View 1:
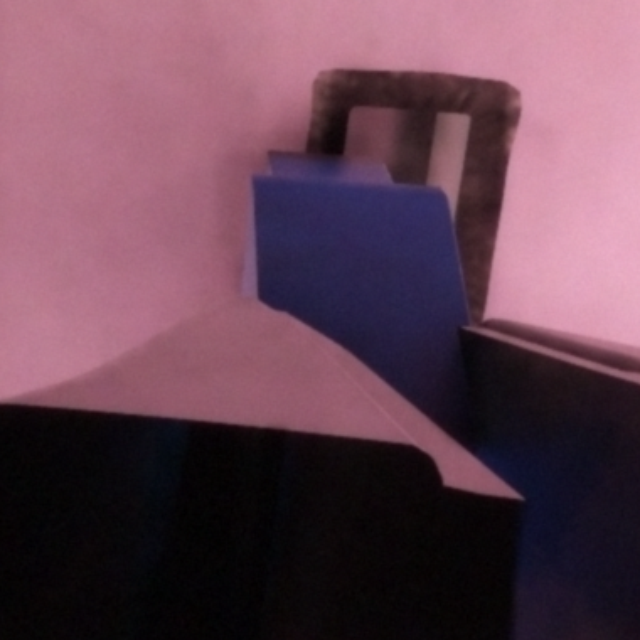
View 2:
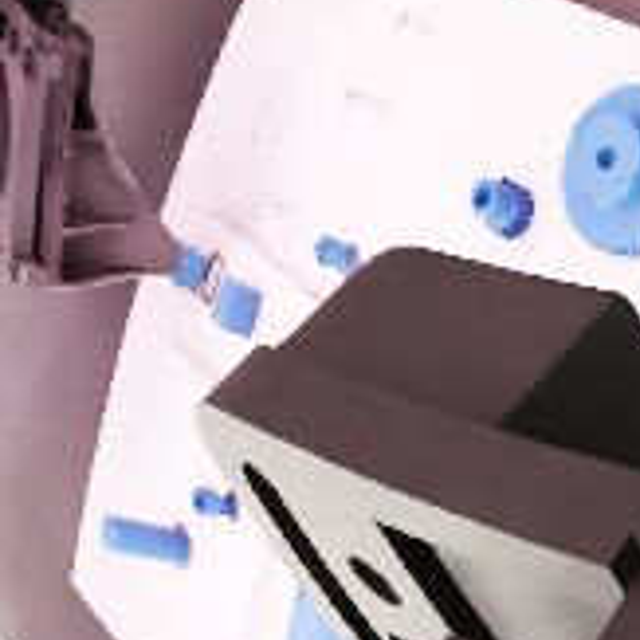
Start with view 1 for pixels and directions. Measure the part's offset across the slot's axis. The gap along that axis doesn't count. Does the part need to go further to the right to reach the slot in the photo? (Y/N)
Y
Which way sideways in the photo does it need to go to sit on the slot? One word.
right
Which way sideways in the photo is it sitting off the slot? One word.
left
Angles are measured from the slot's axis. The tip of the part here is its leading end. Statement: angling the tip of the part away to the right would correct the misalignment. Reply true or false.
true
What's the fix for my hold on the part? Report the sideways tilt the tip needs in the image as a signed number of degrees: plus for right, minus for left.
2°
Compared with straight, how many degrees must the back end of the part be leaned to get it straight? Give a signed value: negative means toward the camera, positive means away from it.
+7°
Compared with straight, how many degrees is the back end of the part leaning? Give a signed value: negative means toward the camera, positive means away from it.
-7°
